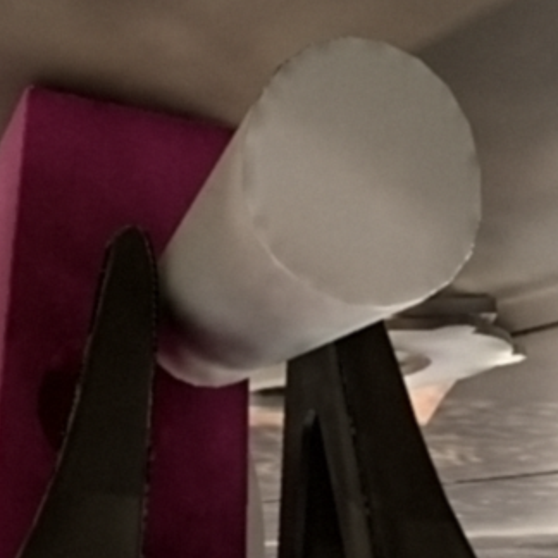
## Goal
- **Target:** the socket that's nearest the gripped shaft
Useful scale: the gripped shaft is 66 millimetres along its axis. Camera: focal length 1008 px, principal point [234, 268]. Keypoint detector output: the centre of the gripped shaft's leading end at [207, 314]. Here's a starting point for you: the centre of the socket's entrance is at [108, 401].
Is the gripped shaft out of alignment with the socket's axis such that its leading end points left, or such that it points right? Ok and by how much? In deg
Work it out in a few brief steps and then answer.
Leading end at [207, 314]
50 mm back along its center line: [321, 223]
If it were straight, that would be at [408, 177]
The difference has a component of 85.0 px left
At about 9.8 px/mm, that's 85.0 / 9.8 = 8.7 mm
Its back end leans asin(8.7 / 50) = 10° that way, so its leading end points right
Answer: 10° right
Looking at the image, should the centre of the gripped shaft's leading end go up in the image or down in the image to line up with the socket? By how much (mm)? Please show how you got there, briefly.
Leading end at [207, 314], socket at [108, 401]
Gap along the axis ≈ 17.7 mm
Pushed straight in, it lands at [163, 344]
Its miss has a component of 61.9 px up in the image
Scale that way ≈ 6.64 px/mm
Offset = 61.9 / 6.64 = 9.3 mm
Answer: 9.3 mm down
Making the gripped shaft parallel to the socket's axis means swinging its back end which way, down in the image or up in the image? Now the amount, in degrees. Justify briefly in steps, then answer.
Leading end at [207, 314]
50 mm back along its center line: [321, 223]
If it were straight, that would be at [408, 177]
The difference has a component of 57.0 px down in the image
At about 10.28 px/mm, that's 57.0 / 10.28 = 5.5 mm
Its back end leans asin(5.5 / 50) = 6° that way, so its leading end points up in the image
Answer: 6° up
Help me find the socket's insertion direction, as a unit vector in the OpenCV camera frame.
[-0.39, 0.29, 0.87]
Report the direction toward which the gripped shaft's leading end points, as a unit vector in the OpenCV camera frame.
[-0.23, 0.20, 0.95]
